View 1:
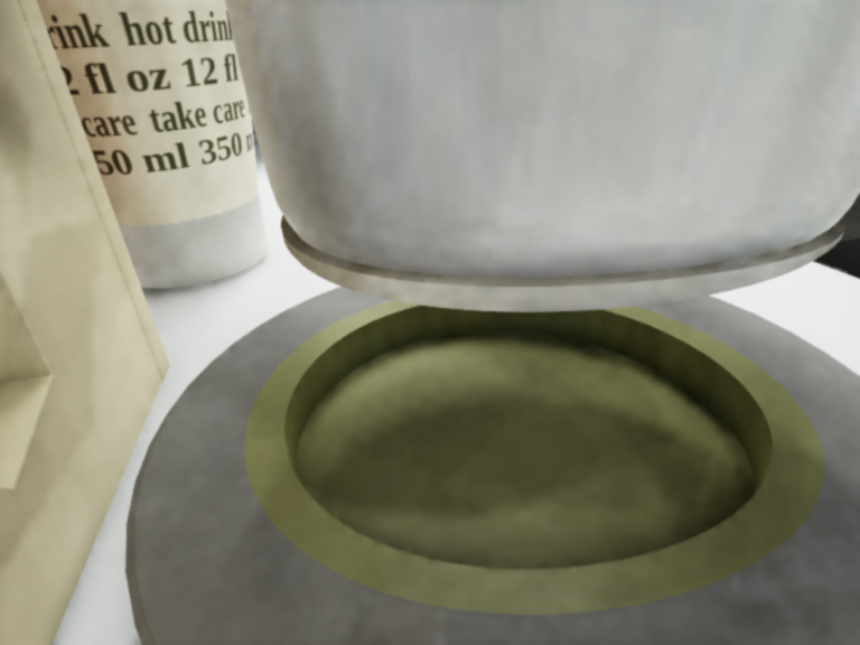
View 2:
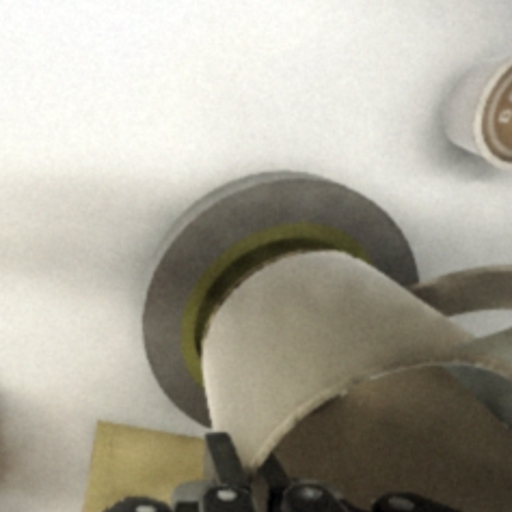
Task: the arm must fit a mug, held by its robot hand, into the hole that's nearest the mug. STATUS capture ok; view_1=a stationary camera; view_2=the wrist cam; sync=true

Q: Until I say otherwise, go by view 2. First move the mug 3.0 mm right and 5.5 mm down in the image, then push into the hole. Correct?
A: Yes. It's already straight, so go ahead.

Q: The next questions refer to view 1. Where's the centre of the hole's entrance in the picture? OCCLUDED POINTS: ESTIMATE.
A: x=513, y=392

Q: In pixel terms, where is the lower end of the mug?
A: x=538, y=205

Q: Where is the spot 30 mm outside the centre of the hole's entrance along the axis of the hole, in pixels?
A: x=519, y=245

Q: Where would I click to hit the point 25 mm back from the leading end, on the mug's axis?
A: x=547, y=32

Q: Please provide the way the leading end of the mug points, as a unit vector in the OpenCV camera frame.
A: [0.07, 0.86, 0.51]

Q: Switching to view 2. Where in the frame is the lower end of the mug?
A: x=294, y=343

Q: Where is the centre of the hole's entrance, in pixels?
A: x=280, y=325

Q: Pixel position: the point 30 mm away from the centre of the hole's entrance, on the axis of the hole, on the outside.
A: x=296, y=350

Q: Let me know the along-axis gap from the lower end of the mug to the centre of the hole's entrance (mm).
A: 34.8 mm

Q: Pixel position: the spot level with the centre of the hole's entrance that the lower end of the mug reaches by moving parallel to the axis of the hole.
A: x=275, y=314

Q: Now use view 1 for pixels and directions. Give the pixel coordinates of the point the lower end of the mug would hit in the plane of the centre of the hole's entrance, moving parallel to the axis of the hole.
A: x=528, y=376

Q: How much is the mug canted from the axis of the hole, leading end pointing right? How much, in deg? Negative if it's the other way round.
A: 1

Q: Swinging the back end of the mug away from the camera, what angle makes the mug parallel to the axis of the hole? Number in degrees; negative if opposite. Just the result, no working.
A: 1

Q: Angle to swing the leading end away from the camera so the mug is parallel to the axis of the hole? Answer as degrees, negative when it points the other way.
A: -1

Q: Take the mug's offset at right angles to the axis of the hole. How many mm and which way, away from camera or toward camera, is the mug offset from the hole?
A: 5.6 mm away from the camera.

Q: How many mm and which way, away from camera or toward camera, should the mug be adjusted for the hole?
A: 5.6 mm toward the camera.
